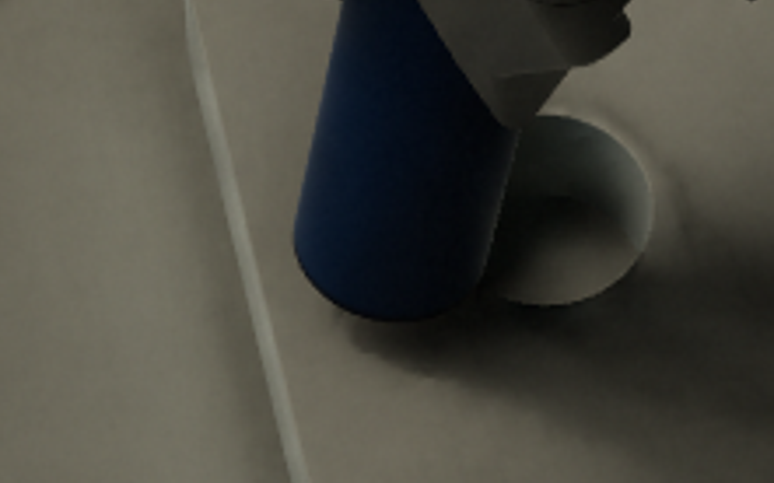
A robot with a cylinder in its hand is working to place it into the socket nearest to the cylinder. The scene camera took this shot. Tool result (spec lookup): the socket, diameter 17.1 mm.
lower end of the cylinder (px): (389, 246)
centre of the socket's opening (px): (544, 208)
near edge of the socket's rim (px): (543, 303)
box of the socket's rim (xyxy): [438, 114, 651, 302]
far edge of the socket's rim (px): (545, 114)
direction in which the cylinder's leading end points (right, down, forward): [-0.21, 0.61, 0.76]
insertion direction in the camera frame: [-0.08, 0.50, 0.86]
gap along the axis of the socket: 0.3 cm
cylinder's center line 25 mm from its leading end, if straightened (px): (388, 94)
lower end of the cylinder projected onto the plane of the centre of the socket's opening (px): (389, 266)

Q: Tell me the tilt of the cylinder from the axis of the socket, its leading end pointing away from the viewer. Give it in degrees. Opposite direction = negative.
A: -8

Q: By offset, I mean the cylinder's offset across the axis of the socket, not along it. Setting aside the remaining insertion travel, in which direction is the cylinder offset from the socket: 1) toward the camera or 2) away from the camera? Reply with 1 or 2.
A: 1

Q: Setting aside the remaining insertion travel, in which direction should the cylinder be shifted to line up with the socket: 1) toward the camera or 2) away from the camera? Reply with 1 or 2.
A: 2

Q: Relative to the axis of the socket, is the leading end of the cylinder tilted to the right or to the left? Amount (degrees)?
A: left, 8 deg

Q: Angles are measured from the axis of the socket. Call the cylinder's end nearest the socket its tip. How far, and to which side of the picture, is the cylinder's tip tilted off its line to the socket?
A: 8° to the left
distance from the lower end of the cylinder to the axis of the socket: 1.4 cm
